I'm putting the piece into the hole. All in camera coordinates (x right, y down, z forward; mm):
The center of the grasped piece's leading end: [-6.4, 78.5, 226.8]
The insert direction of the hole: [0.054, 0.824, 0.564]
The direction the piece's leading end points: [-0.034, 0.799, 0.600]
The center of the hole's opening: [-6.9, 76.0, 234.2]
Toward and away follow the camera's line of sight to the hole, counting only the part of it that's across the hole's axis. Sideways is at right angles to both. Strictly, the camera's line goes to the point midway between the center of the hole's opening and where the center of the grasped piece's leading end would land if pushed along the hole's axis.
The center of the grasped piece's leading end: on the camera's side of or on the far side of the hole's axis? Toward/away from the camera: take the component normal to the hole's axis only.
camera's side
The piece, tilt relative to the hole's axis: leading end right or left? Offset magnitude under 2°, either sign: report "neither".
left
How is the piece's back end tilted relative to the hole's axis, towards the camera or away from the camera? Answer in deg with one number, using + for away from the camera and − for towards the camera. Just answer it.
-3
